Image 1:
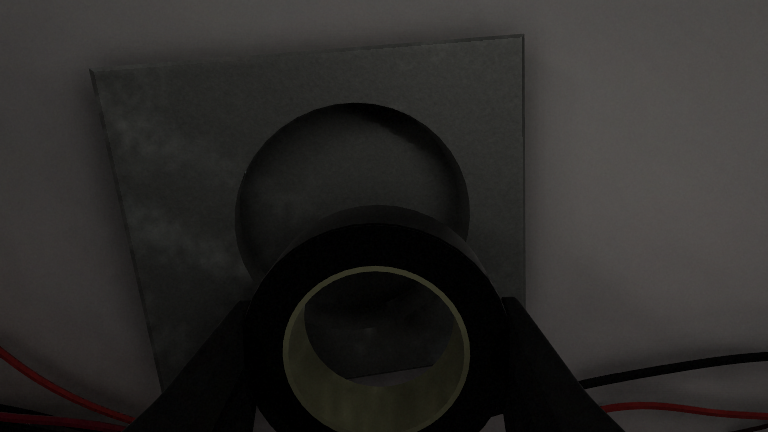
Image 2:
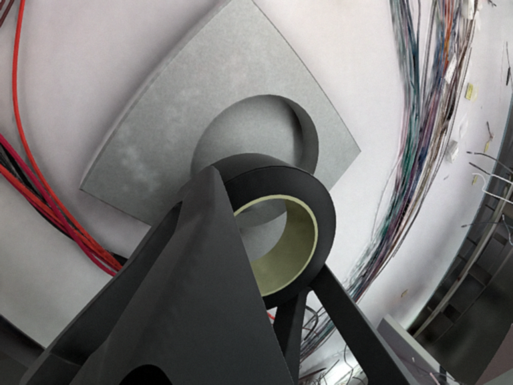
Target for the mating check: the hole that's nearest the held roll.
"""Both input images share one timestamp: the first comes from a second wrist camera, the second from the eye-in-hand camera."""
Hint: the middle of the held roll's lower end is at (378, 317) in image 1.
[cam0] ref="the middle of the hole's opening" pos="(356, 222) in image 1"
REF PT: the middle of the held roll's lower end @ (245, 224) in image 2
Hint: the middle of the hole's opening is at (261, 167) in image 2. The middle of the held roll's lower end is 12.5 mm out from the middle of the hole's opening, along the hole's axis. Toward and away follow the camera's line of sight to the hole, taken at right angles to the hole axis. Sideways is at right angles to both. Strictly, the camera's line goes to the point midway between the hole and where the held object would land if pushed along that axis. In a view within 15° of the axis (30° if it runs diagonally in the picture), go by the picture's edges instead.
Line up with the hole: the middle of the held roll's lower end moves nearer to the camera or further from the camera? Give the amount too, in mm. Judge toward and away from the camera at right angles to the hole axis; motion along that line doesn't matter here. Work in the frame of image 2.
Nearer, 6 mm
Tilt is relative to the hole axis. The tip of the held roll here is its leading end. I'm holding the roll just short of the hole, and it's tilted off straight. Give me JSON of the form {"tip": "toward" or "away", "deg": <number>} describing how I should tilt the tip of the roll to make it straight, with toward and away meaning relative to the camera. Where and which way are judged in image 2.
{"tip": "toward", "deg": 10}
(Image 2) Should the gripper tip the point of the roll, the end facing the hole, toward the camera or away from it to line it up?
Toward the camera
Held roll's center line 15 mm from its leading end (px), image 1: (376, 343)
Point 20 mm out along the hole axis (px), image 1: (365, 248)
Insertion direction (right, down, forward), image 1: [-0.15, -0.27, 0.95]
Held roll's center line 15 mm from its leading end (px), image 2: (261, 243)
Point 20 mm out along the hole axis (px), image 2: (288, 189)
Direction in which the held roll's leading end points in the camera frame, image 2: [-0.40, -0.32, 0.86]
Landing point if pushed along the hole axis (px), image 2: (233, 208)
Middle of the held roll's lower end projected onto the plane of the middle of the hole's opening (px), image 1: (372, 297)
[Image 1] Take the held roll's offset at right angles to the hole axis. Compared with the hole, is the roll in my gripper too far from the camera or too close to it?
It's too far from the camera.
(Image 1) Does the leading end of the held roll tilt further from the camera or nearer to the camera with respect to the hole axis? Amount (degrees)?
Further, 7°
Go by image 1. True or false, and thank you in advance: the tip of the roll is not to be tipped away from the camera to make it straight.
True
